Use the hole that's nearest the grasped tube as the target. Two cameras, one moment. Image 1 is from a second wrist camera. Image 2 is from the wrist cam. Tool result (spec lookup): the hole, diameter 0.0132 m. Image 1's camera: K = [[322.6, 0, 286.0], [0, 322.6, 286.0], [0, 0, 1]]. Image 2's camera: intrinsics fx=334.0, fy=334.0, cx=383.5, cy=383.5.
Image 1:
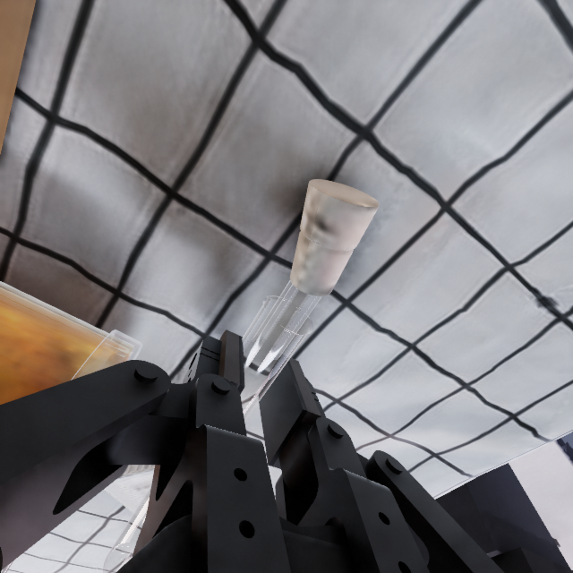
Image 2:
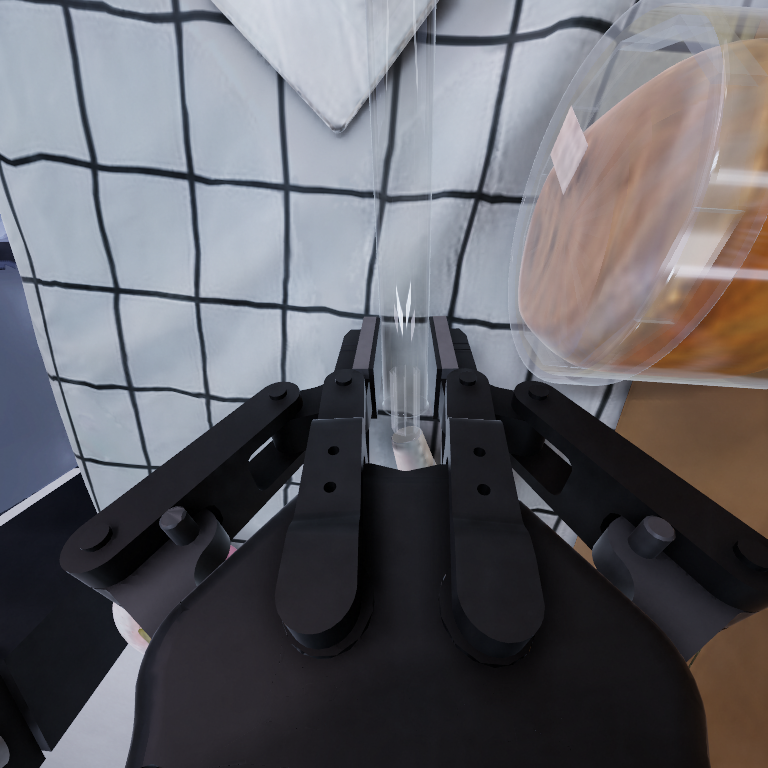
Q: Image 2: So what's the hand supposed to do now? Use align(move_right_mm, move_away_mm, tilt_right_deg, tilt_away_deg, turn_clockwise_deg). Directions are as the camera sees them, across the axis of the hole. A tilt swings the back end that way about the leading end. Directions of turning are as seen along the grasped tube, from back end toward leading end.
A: align(-0.7, -1.7, -14, 8, 0)
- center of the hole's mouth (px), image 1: (310, 284)
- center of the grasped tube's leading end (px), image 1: (307, 286)
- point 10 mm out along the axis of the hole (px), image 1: (302, 307)
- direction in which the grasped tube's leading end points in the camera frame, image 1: [0.50, -0.79, -0.36]
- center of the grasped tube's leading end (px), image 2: (405, 428)
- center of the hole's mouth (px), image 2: (406, 434)
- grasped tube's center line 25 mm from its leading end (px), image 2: (405, 379)
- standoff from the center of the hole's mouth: 2.3 mm
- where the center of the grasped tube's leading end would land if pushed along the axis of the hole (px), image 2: (407, 432)
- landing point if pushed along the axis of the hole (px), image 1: (309, 281)
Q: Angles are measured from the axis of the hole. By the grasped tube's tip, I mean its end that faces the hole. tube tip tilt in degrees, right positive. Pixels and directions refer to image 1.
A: 13
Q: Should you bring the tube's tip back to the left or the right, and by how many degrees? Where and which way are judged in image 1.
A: The left, 13°
